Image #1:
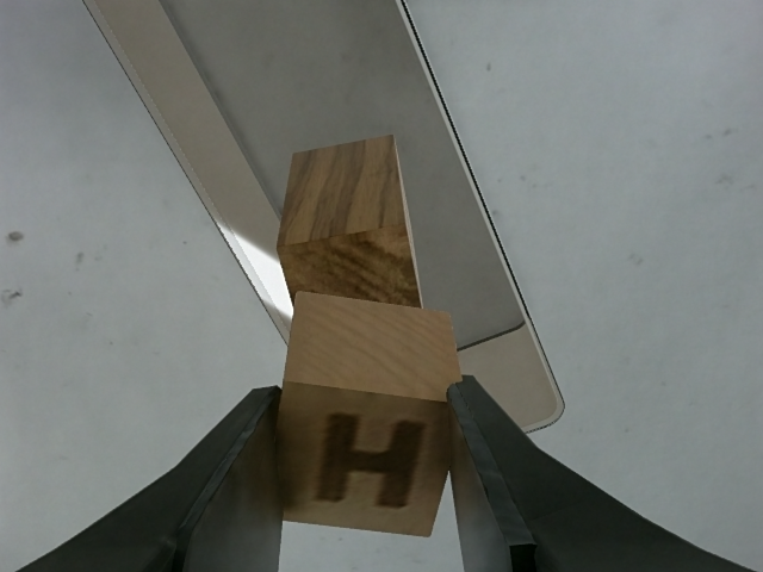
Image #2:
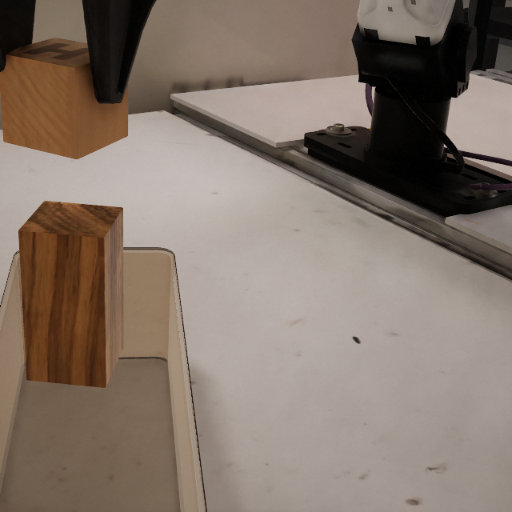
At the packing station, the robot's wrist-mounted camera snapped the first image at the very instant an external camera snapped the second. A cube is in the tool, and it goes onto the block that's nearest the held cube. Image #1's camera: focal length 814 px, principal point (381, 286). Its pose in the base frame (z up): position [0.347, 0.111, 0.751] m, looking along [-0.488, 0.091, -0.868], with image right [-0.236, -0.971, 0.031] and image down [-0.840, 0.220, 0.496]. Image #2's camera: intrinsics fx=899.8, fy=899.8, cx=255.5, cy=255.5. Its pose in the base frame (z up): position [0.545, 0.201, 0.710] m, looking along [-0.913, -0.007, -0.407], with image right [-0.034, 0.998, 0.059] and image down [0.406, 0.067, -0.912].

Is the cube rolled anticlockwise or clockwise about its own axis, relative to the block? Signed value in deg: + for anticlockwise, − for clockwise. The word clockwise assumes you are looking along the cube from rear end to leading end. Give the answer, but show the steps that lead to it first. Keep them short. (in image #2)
Across its leading end, its midline runs from (31, 131) to (104, 148)
Matched to the block, that would run from (23, 135) to (110, 143)
So it's rolled about 21° clockwise
Final answer: -21

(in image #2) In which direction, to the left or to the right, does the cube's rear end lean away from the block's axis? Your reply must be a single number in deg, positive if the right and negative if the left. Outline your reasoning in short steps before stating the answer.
Leading end at (67, 139)
20 mm back along its center line: (65, 80)
If it were straight, that would be at (65, 80)
The difference has a component of 0.1 px to the left
At about 3.14 px/mm, that's 0.1 / 3.14 = 0.0 mm
Its rear end leans asin(0.0 / 20) = 0° that way
Final answer: 0

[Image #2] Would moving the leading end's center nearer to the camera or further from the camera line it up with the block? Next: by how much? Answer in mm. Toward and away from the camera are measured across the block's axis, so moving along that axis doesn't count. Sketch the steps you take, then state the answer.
Image #2: leading end at (67, 139), block at (72, 218)
Image #1: leading end at (361, 364), block at (353, 291)
Let g be the gap along the axis, d the offset away from image #2's camera, and s the offset to the right in image #2
s ≈ -1.1 mm
In image #2 it looks 26.3 mm out along the axis: 0.93 g + 0.37 d = 26.3
In image #1 it looks 14.4 mm out along the axis: 0.5 g + 0.77 d + 0.4 s = 14.4
Solving: g = 27.8 mm, d = 1.2 mm
Final answer: 1.2 mm nearer

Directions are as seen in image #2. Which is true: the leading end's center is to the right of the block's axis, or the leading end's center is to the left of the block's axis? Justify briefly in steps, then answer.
Leading end at (67, 139), block at (72, 218)
Gap along the axis ≈ 27.9 mm
Pushed straight on, it lands at (69, 216)
Its miss has a component of 3.4 px to the left
Scale that way ≈ 2.94 px/mm
Offset = 3.4 / 2.94 = 1.2 mm
Final answer: Left

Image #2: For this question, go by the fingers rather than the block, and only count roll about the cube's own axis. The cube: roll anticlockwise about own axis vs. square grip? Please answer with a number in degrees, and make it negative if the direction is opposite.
-13
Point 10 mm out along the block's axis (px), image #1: (353, 315)
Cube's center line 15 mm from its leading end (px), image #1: (361, 411)
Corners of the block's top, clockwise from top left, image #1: (274, 246), (406, 222), (427, 334), (305, 355)
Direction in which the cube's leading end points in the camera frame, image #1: [-0.02, -0.47, 0.88]
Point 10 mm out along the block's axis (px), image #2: (71, 190)
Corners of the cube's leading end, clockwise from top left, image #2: (2, 142), (58, 120), (128, 136), (77, 160)
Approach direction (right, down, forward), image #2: [-0.06, 0.91, 0.41]
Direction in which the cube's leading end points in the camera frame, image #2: [-0.06, 0.90, 0.43]
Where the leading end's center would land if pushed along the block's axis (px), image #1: (360, 293)
